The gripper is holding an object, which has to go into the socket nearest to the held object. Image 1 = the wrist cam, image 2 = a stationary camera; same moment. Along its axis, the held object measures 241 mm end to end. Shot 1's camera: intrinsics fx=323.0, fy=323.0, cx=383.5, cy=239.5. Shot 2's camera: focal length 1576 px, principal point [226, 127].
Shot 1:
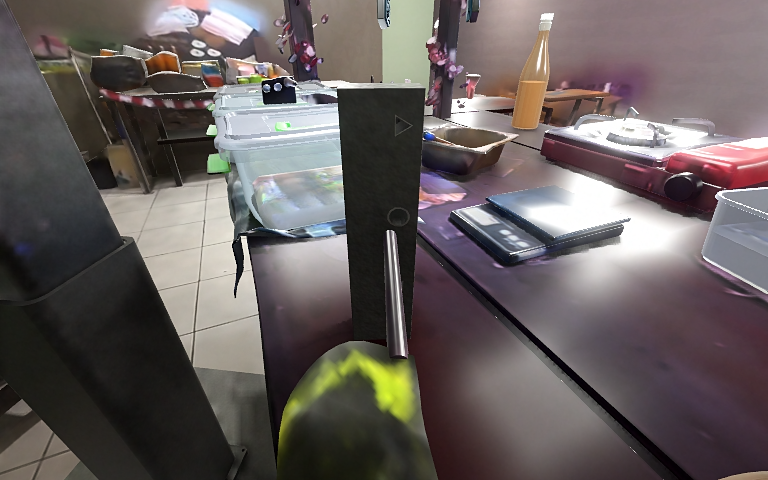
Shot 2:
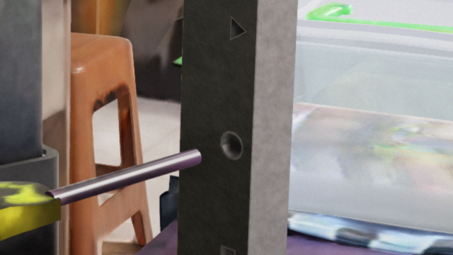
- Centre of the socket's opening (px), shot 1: [398, 217]
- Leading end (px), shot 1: [389, 235]
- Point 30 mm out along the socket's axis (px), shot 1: [402, 240]
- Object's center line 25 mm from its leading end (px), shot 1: [392, 258]
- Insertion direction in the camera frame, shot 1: [-0.03, -0.51, 0.86]
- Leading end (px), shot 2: [195, 156]
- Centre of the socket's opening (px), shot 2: [231, 145]
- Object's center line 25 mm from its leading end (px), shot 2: [159, 168]
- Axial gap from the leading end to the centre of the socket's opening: 18.2 mm
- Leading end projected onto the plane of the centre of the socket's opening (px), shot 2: [221, 148]
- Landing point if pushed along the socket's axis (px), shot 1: [388, 221]
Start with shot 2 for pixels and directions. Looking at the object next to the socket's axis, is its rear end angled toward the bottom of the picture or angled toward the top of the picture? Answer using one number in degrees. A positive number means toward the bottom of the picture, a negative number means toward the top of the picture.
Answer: 1
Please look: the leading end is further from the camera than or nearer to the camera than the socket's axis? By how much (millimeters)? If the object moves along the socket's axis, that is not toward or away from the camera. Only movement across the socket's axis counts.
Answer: 7.4 mm further
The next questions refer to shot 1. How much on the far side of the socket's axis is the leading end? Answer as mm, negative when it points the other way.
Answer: 2.3
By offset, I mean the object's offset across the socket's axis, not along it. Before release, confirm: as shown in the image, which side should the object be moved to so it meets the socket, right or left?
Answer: Right
